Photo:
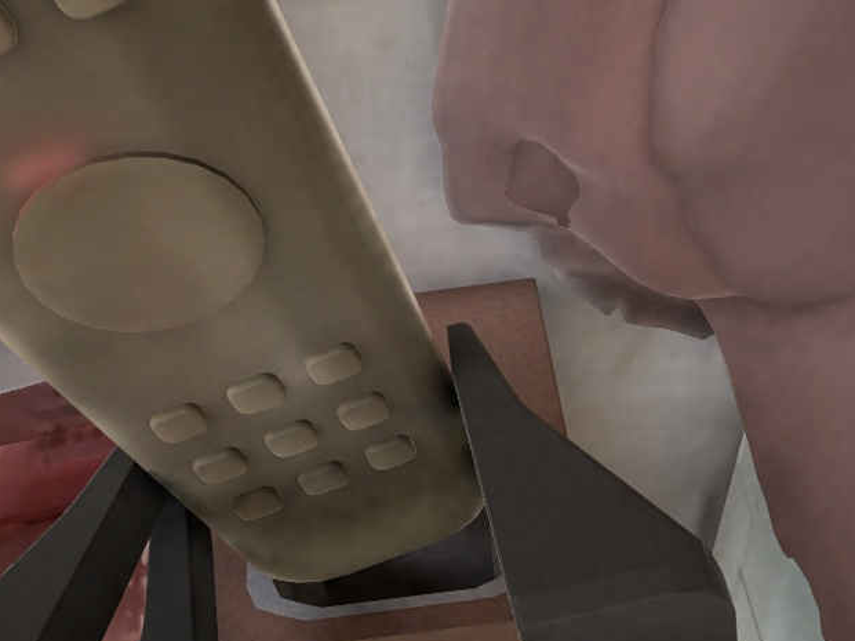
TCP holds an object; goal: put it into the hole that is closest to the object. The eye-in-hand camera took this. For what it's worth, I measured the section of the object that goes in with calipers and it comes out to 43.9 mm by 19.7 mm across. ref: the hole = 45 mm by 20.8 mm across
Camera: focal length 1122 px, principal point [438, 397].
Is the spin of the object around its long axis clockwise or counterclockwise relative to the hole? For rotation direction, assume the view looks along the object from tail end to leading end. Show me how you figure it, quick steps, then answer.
Across its leading end, its midline runs from [315, 555] to [460, 501]
Matched to the hole, that would run from [313, 545] to [462, 511]
So it's rolled about 8° counterclockwise
So: counterclockwise

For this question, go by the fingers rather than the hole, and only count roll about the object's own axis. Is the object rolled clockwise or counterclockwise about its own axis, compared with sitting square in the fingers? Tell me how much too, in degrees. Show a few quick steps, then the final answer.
Across its leading end, its midline runs from [315, 555] to [460, 501]
Square in the fingers, that would run from [314, 549] to [462, 507]
So it's rolled about 5° counterclockwise
So: counterclockwise, 5°

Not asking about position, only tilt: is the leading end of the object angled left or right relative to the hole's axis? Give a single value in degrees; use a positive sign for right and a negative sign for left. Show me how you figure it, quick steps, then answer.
Leading end at [387, 528]
50 mm back along its center line: [276, 380]
If it were straight, that would be at [342, 339]
The difference has a component of 73.2 px left
At about 7.13 px/mm, that's 73.2 / 7.13 = 10.3 mm
Its tail end leans asin(10.3 / 50) = 12° that way, so its leading end points right
So: +12

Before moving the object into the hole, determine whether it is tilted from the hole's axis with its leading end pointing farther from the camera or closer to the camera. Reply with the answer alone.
farther

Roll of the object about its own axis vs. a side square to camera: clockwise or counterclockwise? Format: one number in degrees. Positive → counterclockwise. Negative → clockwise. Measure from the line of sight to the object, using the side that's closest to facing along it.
-20

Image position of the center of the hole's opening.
[395, 547]

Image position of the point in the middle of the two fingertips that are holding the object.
[318, 386]

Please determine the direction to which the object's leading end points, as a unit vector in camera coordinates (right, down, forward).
[0.27, 0.51, 0.82]

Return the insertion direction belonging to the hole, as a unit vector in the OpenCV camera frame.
[0.09, 0.63, 0.77]

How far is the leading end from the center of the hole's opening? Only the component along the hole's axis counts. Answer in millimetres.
6.7 mm

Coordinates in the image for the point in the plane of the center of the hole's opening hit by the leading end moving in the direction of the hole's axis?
[392, 548]

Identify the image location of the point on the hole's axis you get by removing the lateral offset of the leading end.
[390, 527]
